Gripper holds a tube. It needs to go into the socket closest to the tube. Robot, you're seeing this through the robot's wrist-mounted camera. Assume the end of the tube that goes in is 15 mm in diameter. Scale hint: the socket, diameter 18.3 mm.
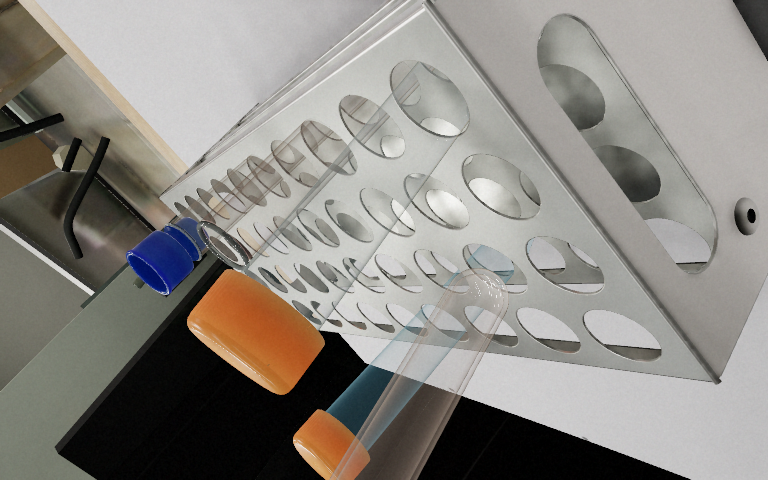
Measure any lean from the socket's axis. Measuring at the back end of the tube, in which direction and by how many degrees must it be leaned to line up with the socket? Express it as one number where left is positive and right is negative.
+3.2°

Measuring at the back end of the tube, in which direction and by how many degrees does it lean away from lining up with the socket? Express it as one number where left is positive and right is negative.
-3.2°

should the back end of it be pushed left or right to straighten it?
left

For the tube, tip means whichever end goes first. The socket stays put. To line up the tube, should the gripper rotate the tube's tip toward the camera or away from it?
Rotate the tip 7.7° toward the camera.
